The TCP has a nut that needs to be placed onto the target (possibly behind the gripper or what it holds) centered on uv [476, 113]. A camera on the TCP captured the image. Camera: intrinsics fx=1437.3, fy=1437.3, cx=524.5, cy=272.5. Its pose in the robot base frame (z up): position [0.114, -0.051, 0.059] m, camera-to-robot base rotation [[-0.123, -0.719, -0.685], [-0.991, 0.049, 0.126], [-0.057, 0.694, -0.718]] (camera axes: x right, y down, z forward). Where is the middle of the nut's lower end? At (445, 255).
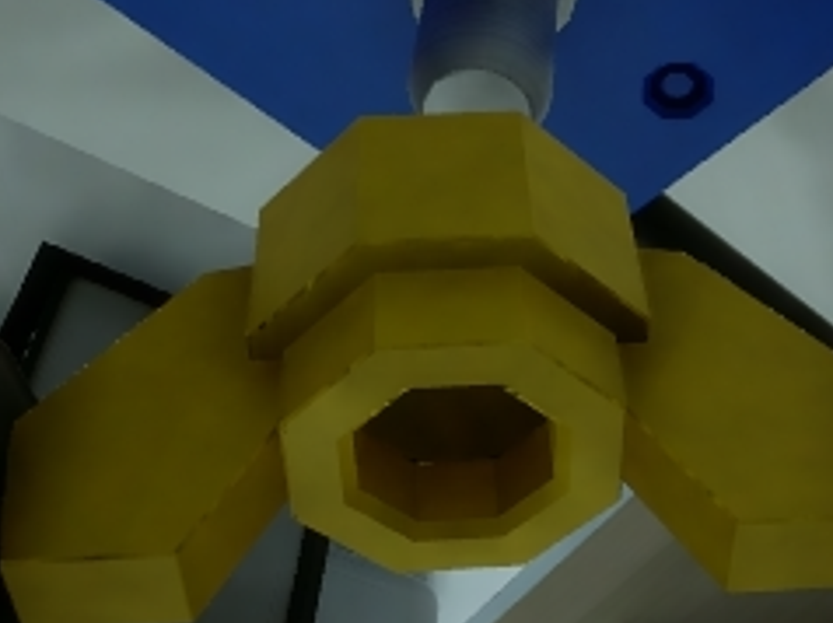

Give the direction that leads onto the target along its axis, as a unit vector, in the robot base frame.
[0.00, 0.00, -1.00]

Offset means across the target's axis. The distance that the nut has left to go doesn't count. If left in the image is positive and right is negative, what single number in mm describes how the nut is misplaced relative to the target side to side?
+1.1 mm

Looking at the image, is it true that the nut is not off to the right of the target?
Yes

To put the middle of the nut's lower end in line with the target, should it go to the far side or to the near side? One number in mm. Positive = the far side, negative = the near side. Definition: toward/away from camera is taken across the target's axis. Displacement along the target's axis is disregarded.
0.5

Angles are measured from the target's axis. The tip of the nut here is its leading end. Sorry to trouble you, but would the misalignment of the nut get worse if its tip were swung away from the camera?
Yes

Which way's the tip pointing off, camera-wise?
Away from the camera.

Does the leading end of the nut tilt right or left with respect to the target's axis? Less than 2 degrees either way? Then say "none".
Left

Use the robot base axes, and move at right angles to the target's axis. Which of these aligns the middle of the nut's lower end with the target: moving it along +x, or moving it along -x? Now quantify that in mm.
0.8 mm -x

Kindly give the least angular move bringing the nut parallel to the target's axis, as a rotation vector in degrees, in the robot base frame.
[-8, -2, 0]
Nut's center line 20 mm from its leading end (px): (453, 405)
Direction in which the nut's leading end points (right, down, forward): [-0.07, -0.66, 0.75]
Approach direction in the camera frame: [0.06, -0.69, 0.72]

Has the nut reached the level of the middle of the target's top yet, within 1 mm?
No
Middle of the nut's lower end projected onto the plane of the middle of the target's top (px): (466, 108)
